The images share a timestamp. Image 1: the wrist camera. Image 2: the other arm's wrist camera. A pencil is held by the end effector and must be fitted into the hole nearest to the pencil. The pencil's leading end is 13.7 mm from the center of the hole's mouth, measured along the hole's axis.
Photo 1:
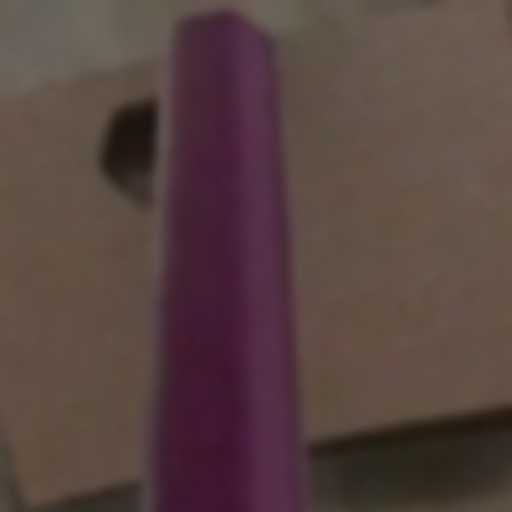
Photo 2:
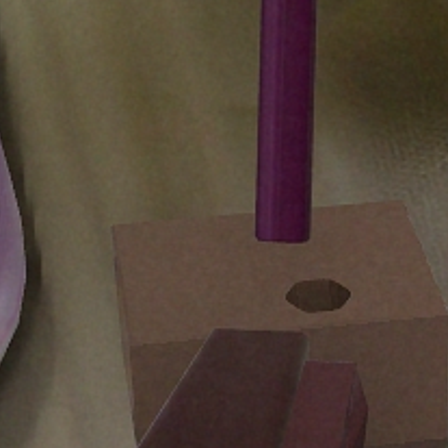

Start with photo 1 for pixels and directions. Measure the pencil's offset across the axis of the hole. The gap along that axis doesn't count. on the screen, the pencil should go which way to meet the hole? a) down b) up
a
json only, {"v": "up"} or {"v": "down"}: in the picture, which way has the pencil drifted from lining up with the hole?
{"v": "up"}
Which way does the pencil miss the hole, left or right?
right
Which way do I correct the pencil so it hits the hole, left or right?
left
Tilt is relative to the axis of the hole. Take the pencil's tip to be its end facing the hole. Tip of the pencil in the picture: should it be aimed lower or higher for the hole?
lower
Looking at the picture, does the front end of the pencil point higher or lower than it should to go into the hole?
higher
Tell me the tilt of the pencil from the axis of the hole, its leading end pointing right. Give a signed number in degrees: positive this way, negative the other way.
1
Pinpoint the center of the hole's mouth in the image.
(160, 151)
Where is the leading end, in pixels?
(218, 52)
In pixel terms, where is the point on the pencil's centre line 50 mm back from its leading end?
(221, 340)
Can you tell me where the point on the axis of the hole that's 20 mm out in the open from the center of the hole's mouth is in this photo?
(157, 140)
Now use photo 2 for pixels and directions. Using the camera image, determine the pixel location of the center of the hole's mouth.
(318, 295)
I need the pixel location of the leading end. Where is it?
(282, 241)
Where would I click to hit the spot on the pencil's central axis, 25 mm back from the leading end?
(287, 68)
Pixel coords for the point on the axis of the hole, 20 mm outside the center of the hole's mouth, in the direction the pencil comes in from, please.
(315, 179)
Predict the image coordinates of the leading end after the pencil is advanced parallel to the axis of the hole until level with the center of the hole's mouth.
(285, 320)
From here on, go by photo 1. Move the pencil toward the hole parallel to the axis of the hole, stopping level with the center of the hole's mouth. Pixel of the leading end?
(215, 66)
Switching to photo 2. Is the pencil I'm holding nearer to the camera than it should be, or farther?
It's nearer than it should be.
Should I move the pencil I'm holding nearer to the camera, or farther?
I should move it farther.
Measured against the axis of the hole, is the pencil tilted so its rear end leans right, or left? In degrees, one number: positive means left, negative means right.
-3
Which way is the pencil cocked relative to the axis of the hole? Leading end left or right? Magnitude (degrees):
Left, 3°
